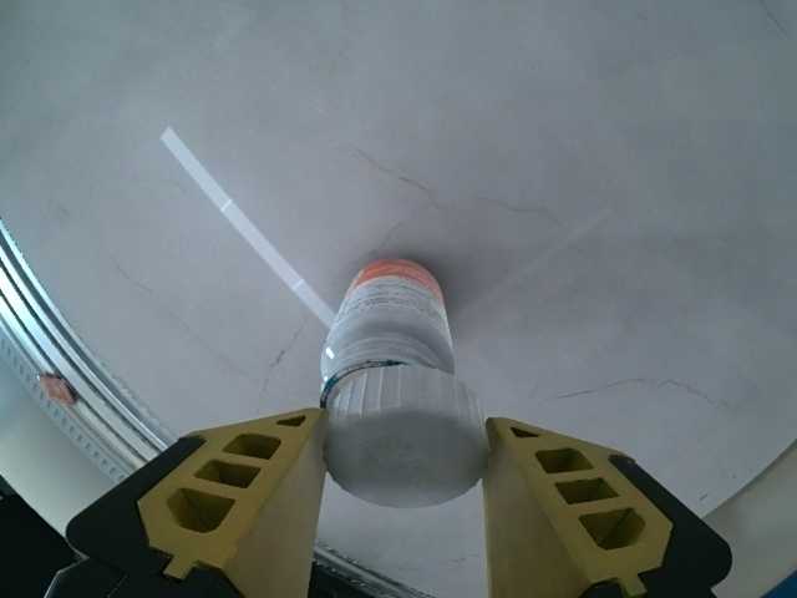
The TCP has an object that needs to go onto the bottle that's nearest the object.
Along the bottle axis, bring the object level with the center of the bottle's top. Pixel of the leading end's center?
(406, 422)
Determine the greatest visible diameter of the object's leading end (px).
152
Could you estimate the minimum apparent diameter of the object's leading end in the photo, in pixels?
107
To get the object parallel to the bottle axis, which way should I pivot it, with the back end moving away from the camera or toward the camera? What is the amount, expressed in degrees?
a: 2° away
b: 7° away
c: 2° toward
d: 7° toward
c
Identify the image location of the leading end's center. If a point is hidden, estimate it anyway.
(406, 424)
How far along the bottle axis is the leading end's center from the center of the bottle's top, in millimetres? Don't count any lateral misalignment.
1.0 mm
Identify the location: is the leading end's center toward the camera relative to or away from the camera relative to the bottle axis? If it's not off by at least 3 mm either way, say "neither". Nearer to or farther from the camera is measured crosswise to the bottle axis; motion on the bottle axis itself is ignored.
neither
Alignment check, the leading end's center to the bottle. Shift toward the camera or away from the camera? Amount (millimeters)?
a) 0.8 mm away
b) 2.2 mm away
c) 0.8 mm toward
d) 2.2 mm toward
d
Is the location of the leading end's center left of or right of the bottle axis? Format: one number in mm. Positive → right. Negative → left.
+6.6
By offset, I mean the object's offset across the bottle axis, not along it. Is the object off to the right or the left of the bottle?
It's off to the right.
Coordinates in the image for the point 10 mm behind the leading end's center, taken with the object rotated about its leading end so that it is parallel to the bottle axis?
(405, 450)
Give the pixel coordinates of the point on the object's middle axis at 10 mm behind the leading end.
(406, 452)
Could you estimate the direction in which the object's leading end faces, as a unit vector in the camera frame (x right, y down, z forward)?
[0.03, -0.43, 0.90]
